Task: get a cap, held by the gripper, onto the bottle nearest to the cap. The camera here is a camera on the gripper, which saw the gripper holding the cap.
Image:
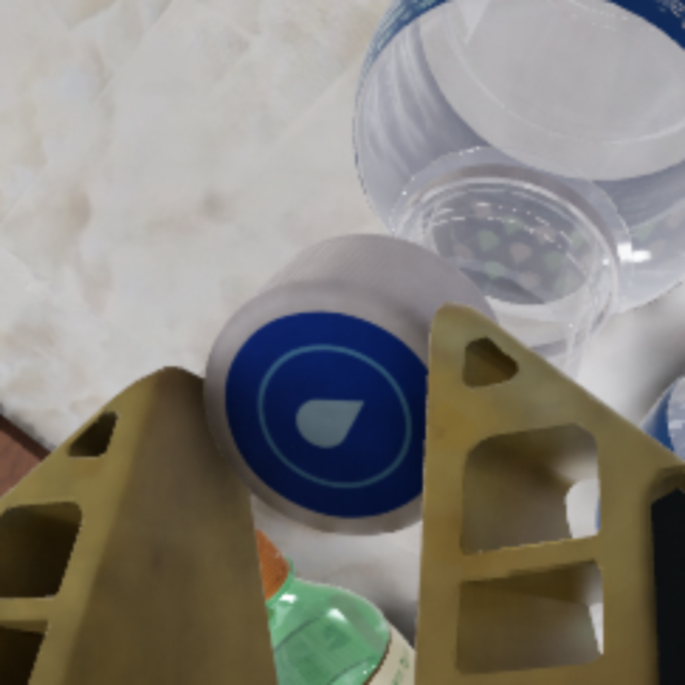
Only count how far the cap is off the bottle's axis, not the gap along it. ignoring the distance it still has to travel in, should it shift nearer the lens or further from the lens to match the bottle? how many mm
further from the lens, 2.4 mm
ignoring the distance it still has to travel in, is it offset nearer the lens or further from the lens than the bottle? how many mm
nearer the lens, 2.4 mm
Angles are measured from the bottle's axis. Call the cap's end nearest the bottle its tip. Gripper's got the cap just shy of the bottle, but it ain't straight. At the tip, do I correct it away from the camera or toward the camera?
Toward
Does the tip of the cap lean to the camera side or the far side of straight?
It leans to the far side, by 16°.
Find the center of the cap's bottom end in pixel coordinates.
(376, 360)
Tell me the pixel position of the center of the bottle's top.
(475, 344)
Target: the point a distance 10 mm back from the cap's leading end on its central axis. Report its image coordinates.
(348, 397)
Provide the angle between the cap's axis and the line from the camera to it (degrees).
30
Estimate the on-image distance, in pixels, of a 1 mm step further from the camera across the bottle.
6.1
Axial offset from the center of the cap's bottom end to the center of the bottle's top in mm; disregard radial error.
11.4 mm
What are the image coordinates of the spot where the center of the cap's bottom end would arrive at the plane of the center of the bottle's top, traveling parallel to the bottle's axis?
(404, 300)
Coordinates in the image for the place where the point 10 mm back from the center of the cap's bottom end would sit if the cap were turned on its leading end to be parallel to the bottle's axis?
(348, 418)
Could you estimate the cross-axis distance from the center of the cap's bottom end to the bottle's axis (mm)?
10.3
